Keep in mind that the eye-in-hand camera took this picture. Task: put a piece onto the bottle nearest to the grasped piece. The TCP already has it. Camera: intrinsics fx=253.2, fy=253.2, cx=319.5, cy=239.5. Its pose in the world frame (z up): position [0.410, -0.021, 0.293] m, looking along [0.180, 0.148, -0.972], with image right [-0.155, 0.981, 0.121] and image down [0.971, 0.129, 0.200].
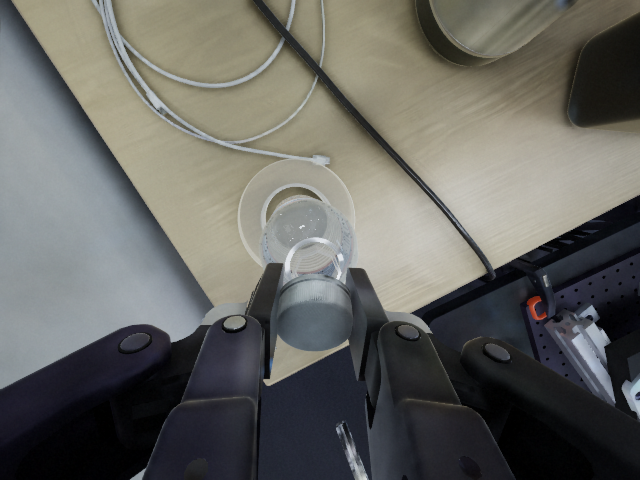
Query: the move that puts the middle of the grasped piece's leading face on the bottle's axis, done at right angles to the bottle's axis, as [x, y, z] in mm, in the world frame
[-3.6, 3.1, 0.0]
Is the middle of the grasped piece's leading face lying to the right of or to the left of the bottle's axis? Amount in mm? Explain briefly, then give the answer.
Leading end at [314, 302], bottle at [317, 273]
Gap along the axis ≈ 23.9 mm
Pushed straight on, it lands at [309, 280]
Its miss has a component of 9.0 px left
Scale that way ≈ 2.11 px/mm
Offset = 9.0 / 2.11 = 4.3 mm
=> Left, 4.3 mm
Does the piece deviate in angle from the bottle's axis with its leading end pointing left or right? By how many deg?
Right, 10°
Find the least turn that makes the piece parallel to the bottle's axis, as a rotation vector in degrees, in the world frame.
[-2, -21, 0]
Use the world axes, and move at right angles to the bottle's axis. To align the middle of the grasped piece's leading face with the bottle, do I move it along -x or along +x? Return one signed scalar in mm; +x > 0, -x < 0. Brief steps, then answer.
Move right ≈ 4.2 mm, along [-0.40, 0.92, 0.00]
Move to the far side ≈ -2.1 mm, along [0.92, 0.40, 0.00]
x: 4.2 × -0.4 + -2.1 × 0.92 = -3.6 mm
=> -3.6
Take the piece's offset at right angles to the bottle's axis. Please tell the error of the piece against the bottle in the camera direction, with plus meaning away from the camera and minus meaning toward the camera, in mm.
+2.1 mm
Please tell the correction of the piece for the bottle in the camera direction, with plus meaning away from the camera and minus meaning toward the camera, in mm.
-2.1 mm
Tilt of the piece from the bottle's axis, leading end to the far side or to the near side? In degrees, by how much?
Near side, 19°
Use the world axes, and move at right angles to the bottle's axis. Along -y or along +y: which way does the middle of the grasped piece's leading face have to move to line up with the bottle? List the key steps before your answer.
Move right ≈ 4.2 mm, along [-0.40, 0.92, 0.00]
Move to the far side ≈ -2.1 mm, along [0.92, 0.40, 0.00]
y: 4.2 × 0.92 + -2.1 × 0.4 = 3.0 mm
=> +y
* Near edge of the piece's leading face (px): [303, 274]
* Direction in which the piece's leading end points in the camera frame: [-0.02, -0.53, 0.85]
